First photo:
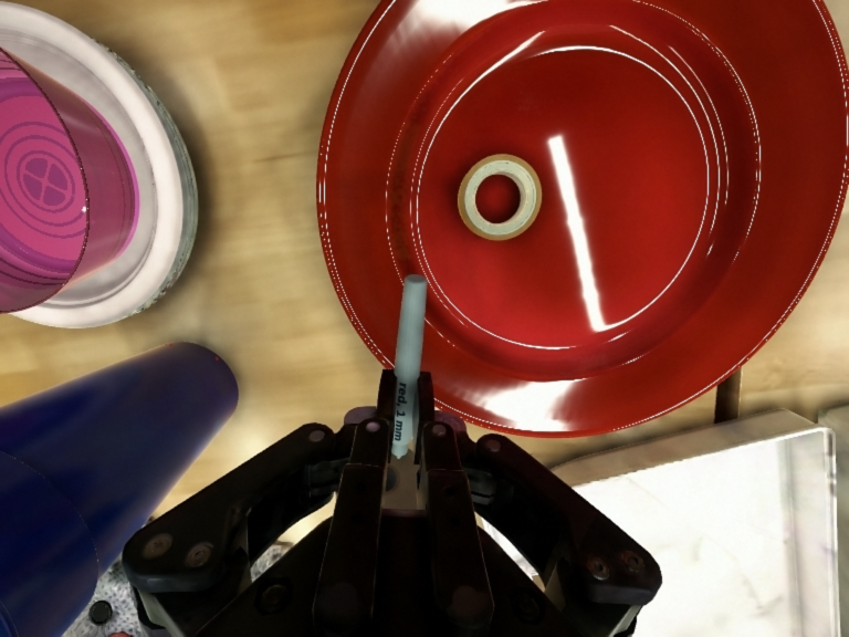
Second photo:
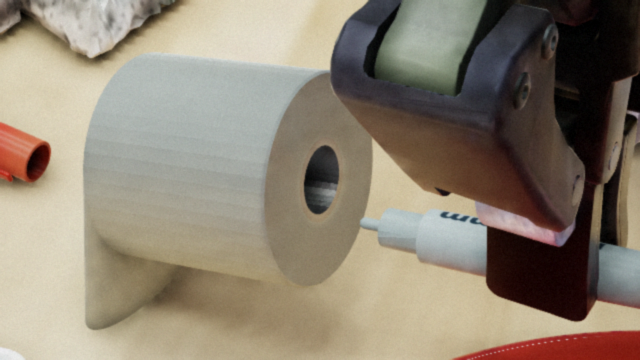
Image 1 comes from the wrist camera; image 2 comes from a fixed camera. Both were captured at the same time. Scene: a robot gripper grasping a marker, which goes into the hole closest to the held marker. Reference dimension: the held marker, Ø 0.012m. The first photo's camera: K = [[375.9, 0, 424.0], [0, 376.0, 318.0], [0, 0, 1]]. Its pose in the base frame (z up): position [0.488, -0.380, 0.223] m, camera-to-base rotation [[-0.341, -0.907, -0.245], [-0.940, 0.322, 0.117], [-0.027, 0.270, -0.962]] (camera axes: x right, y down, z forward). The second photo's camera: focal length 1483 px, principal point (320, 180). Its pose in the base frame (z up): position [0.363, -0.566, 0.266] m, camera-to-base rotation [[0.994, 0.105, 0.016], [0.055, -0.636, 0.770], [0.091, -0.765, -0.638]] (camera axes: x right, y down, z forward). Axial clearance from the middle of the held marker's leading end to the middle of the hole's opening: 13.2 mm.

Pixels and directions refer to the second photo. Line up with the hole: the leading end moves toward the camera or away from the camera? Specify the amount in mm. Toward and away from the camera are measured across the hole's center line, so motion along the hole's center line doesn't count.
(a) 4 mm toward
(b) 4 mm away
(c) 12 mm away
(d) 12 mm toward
b
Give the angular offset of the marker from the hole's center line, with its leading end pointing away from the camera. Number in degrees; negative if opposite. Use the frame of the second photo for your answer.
0
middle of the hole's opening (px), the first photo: (382, 478)
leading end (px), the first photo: (398, 457)
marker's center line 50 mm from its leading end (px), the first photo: (405, 385)
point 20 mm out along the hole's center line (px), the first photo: (383, 454)
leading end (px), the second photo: (360, 222)
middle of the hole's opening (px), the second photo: (321, 179)
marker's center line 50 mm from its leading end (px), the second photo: (575, 266)
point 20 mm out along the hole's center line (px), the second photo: (400, 191)
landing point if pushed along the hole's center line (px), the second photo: (308, 213)
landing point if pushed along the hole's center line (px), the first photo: (397, 473)
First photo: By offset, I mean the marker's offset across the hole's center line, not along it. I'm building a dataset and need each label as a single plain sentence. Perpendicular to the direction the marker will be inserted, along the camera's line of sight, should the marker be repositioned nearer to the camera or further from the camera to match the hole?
It should be repositioned nearer to the camera.
